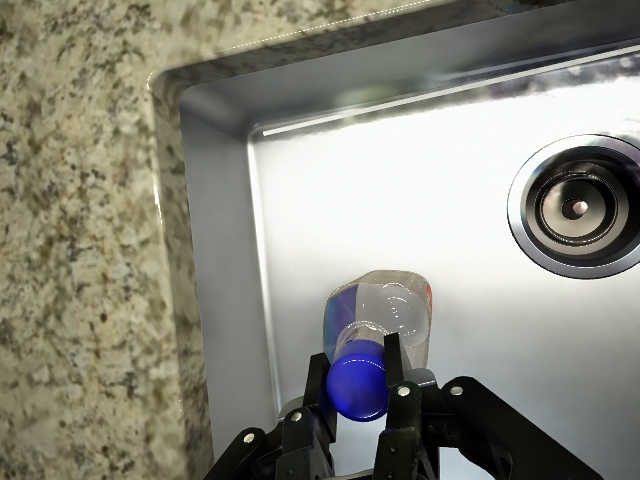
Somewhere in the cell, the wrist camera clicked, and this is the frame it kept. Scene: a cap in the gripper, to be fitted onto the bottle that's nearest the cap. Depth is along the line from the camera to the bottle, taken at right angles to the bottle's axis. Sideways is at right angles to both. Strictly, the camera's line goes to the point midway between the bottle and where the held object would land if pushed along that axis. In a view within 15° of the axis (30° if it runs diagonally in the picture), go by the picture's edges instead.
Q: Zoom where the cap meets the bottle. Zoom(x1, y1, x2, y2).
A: zoom(320, 300, 440, 420)
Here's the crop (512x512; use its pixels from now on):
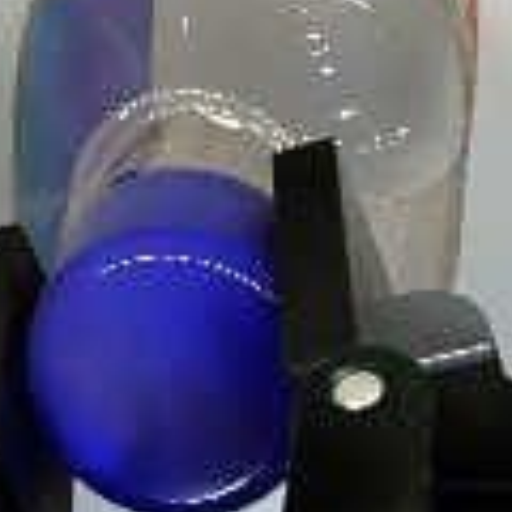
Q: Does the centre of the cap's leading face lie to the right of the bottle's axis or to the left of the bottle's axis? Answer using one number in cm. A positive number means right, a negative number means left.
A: 0.49
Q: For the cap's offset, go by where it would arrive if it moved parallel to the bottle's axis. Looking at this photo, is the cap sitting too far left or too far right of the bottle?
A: It's sitting too far right.
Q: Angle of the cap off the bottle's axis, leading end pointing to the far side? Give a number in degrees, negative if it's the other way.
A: -1
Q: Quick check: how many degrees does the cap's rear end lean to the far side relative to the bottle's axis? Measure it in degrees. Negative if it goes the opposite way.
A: 1
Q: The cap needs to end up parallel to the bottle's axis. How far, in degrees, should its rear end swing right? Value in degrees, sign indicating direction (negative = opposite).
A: -6
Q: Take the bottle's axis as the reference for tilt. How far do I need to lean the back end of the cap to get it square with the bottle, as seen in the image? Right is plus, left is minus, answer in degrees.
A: -6°
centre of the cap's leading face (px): (189, 304)
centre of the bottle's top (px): (164, 259)
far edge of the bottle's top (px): (110, 349)
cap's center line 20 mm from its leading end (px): (172, 377)
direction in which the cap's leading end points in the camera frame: [0.18, -0.08, 0.98]
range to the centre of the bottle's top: 22.7 cm
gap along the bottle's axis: 0.68 cm
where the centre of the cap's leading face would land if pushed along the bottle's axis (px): (199, 286)
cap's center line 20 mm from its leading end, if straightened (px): (156, 362)
